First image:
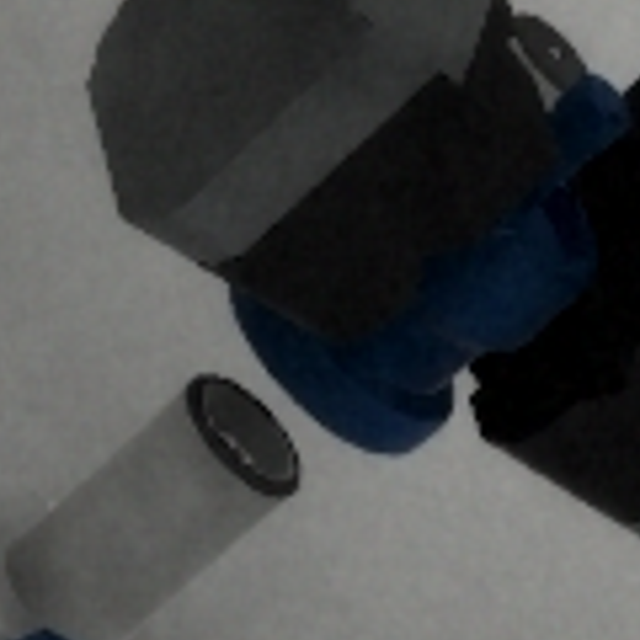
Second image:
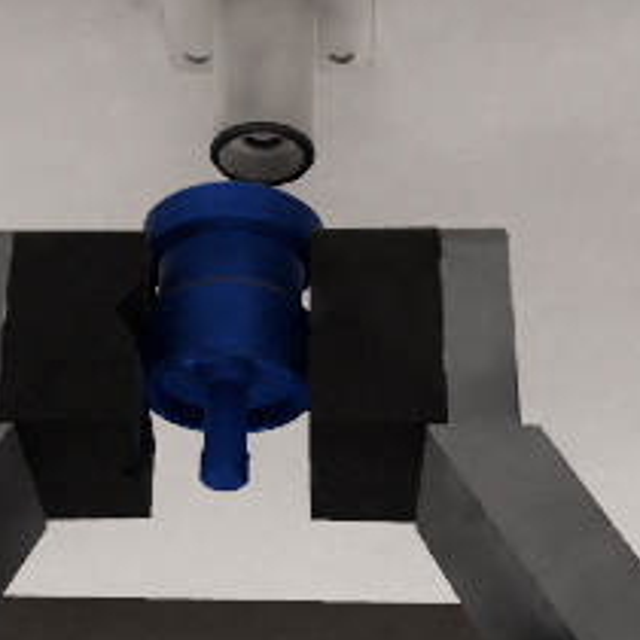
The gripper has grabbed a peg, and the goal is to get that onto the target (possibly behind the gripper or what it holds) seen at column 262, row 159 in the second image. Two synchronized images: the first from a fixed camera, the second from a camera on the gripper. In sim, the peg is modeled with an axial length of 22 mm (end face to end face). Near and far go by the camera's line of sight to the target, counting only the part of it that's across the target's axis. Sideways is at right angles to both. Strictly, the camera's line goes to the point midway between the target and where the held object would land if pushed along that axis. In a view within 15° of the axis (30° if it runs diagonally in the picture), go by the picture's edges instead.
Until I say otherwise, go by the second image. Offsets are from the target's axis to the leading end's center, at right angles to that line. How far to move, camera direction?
3.9 mm toward the camera.

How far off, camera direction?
3.9 mm too far from the camera.

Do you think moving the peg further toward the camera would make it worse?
No

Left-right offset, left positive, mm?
2.1 mm

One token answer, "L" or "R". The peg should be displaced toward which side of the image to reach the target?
R
